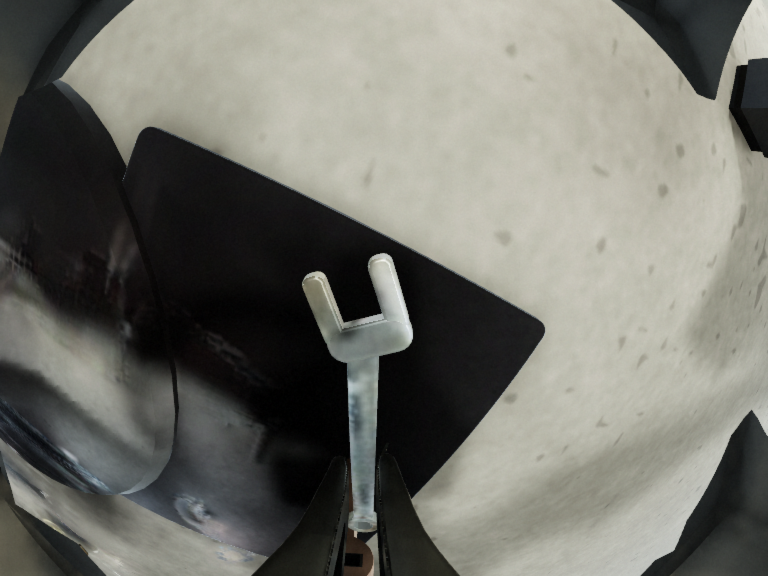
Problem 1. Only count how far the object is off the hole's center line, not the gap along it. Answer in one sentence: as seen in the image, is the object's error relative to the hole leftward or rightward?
Its error is rightward.
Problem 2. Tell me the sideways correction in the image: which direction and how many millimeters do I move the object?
Left, 9 mm
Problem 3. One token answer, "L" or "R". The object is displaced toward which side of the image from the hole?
R
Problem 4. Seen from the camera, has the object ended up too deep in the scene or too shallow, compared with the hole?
Too deep
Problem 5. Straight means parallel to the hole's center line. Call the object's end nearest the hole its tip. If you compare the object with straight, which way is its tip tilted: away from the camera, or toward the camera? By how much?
Away from the camera, 5 degrees
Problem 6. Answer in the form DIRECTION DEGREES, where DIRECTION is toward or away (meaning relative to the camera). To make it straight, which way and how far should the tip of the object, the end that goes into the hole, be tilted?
toward 5
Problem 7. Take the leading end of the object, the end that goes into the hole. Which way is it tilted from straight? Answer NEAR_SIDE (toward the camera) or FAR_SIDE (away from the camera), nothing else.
FAR_SIDE
